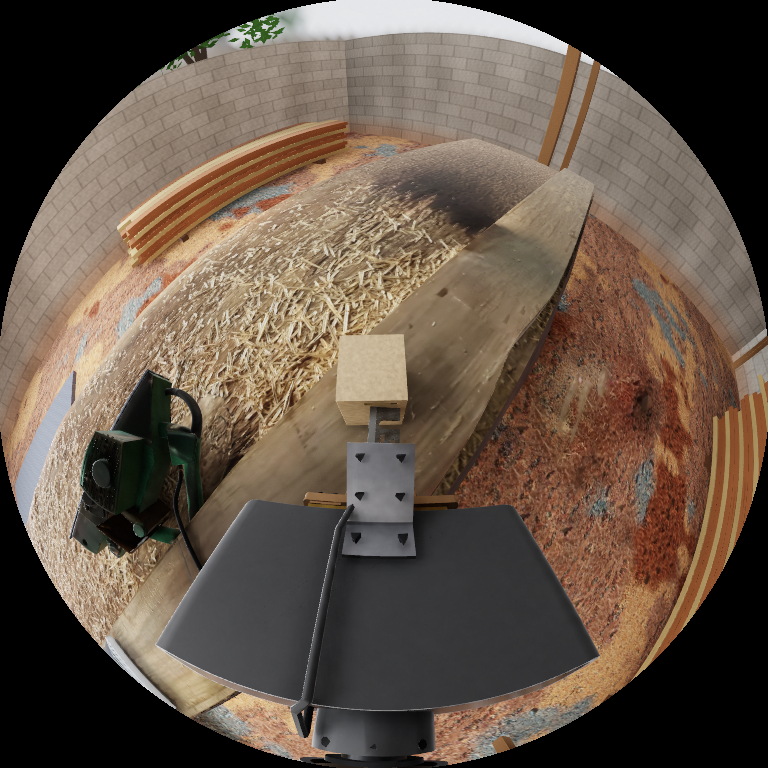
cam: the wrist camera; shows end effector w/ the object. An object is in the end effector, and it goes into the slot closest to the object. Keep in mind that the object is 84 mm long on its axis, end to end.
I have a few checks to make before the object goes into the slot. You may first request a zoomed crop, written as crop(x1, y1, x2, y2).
crop(340, 360, 440, 460)
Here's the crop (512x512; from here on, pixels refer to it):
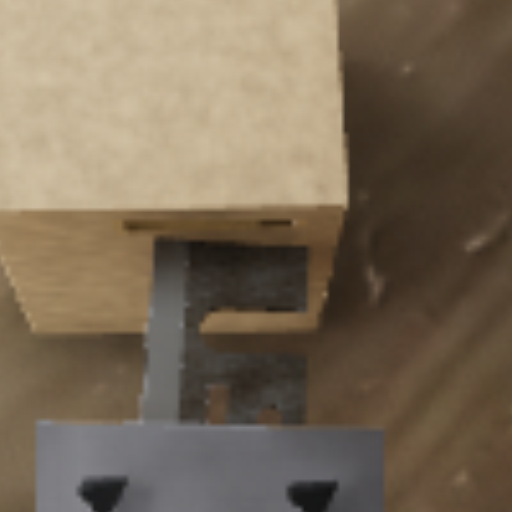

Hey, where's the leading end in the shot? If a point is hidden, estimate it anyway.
x=231, y=243

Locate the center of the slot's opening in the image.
x=209, y=225

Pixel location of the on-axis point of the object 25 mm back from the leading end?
x=224, y=395

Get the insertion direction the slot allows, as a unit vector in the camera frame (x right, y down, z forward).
[-0.02, -0.91, 0.42]

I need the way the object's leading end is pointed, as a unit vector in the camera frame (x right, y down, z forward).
[0.05, -0.89, 0.46]

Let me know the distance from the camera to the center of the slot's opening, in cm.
21.5 cm

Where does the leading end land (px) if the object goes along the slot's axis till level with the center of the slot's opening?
x=231, y=229

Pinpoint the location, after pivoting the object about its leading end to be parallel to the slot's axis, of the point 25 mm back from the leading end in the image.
x=235, y=397

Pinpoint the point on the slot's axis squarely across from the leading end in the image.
x=209, y=240

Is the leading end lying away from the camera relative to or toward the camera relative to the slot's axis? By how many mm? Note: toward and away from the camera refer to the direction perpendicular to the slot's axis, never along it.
Unclear from this view: probably between 5 mm toward and 6 mm away. I'd look again from closer, or from another side.

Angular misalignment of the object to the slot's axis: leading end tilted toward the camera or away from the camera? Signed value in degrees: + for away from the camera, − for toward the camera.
3

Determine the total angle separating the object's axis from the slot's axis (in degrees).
5°
